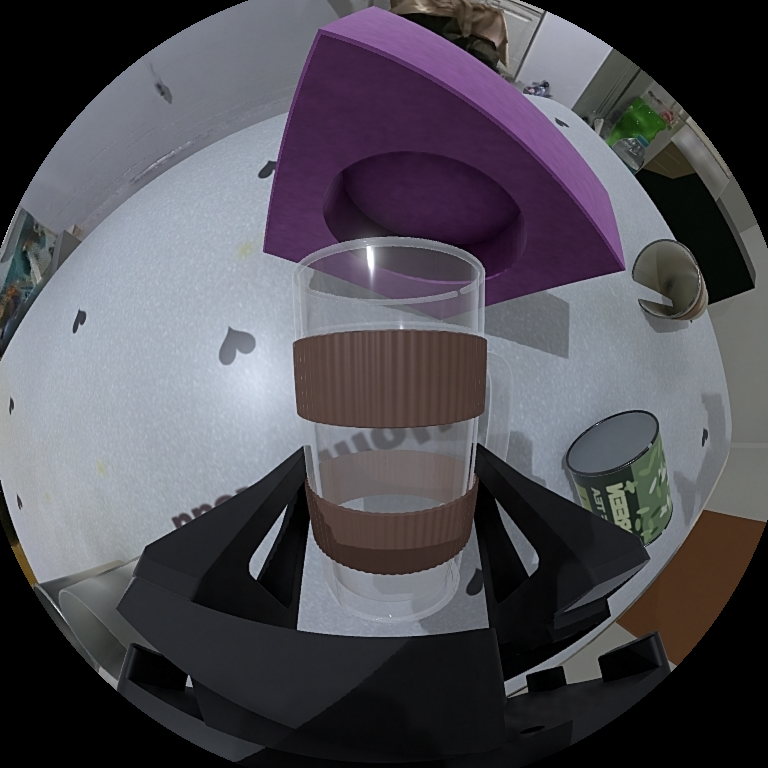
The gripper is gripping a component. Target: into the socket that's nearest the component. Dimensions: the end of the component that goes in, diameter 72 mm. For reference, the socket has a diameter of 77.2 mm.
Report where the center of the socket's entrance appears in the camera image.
(421, 233)
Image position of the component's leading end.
(388, 277)
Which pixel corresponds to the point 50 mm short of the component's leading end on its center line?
(390, 409)
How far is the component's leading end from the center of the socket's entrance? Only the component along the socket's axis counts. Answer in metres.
0.017 m
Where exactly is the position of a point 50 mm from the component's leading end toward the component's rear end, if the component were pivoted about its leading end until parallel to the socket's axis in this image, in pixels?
(356, 407)
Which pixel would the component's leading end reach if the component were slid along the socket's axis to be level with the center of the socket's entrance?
(398, 242)
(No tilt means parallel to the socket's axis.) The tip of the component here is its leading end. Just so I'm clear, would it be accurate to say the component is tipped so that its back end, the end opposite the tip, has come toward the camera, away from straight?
No
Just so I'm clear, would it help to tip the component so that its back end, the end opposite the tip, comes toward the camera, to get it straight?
Yes
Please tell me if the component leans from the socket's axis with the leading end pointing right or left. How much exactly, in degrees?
left, 14.3 degrees
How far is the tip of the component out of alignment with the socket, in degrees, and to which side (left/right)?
14.3 degrees, left
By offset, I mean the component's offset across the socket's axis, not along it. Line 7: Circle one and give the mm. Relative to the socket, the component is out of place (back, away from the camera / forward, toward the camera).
Back, away from the camera, 10 mm
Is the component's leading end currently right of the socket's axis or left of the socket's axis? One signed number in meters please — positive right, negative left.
-0.008
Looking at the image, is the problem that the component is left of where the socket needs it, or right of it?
It's left of it.
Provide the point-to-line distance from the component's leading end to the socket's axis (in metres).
0.013 m
